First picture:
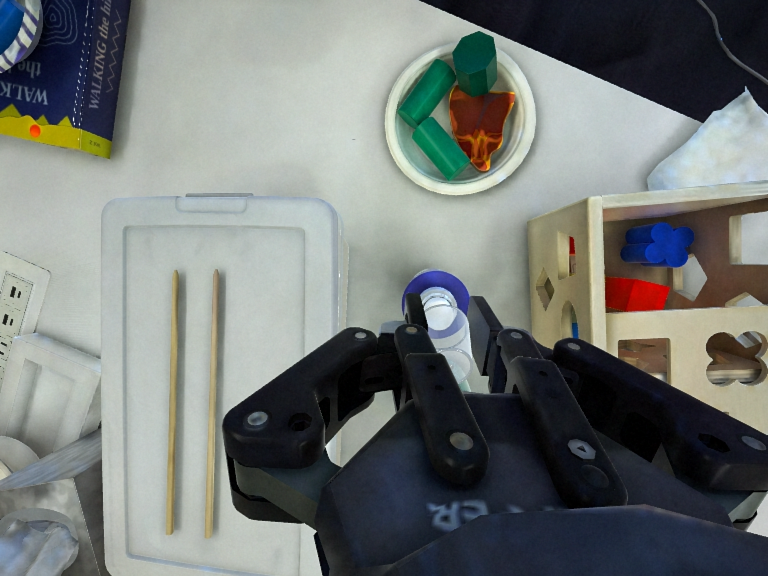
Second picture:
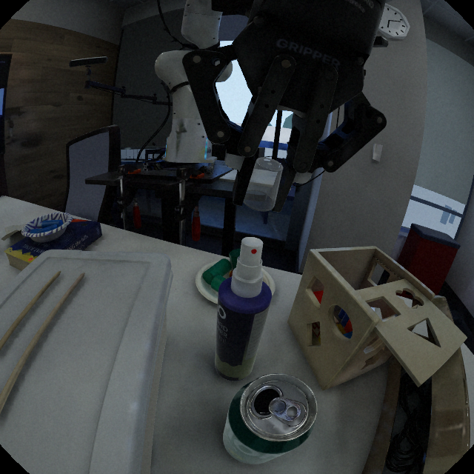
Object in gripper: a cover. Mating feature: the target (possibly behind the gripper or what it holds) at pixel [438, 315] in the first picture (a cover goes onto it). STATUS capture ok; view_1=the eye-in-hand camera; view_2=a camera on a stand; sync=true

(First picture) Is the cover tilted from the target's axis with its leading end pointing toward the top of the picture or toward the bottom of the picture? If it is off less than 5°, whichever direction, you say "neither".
Up
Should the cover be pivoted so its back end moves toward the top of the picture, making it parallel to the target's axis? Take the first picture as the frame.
Yes
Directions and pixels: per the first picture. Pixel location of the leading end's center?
(441, 327)
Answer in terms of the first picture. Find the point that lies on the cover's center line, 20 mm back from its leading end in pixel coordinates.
(446, 351)
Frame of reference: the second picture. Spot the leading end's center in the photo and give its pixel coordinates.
(258, 200)
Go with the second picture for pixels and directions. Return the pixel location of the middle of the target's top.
(252, 241)
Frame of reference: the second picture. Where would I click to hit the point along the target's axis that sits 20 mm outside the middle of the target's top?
(255, 218)
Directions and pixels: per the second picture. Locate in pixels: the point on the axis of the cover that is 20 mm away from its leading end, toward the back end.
(265, 177)
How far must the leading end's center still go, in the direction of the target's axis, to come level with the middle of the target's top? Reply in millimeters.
34.4 mm
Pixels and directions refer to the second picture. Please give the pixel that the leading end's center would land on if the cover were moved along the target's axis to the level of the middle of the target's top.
(252, 241)
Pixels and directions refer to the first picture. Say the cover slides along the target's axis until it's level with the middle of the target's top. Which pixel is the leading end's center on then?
(438, 316)
